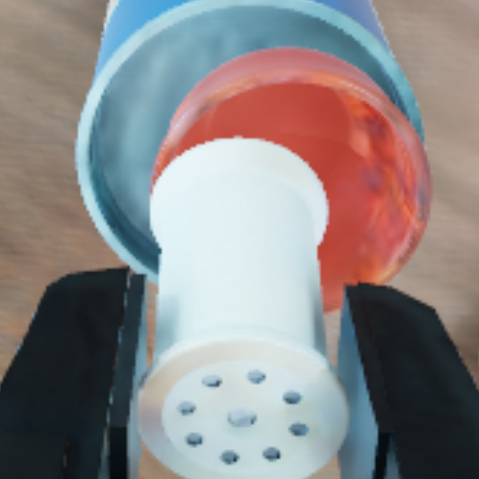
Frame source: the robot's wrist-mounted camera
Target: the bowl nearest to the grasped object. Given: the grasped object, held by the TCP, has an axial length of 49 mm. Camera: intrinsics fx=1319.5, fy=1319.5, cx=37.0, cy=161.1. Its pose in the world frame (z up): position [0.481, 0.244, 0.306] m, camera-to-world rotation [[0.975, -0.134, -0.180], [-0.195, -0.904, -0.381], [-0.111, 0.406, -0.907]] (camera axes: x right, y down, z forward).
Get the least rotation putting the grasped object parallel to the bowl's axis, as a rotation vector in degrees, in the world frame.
[-9, 2, 0]
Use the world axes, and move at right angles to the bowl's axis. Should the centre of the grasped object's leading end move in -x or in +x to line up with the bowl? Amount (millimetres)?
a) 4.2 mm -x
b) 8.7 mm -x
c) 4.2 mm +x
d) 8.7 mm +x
d
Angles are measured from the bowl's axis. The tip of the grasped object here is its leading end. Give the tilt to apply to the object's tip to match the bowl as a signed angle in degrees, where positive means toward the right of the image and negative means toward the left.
-2°
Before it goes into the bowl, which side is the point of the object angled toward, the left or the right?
It's angled toward the right.
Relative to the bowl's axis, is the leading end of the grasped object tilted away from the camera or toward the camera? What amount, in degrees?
9° toward
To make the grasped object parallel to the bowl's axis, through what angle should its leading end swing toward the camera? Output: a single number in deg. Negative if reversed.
-9
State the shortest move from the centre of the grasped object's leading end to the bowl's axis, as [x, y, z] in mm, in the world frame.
[8.7, -0.9, 0.0]
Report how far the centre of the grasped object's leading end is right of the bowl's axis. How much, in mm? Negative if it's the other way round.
-8.7
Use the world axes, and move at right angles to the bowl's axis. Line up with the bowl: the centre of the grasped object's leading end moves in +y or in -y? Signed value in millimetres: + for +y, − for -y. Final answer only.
-0.9
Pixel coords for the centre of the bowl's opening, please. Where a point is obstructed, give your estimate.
x=289, y=201
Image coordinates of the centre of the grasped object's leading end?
x=237, y=210
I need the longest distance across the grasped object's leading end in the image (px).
177
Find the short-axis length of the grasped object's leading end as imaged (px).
141
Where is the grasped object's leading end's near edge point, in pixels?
x=228, y=137
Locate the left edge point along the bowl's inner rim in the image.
x=163, y=213
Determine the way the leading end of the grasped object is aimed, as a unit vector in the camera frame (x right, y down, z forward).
[0.11, -0.55, 0.83]
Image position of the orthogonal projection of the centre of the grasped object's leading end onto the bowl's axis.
x=290, y=209
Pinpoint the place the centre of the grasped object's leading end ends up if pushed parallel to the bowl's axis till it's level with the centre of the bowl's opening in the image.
x=237, y=202
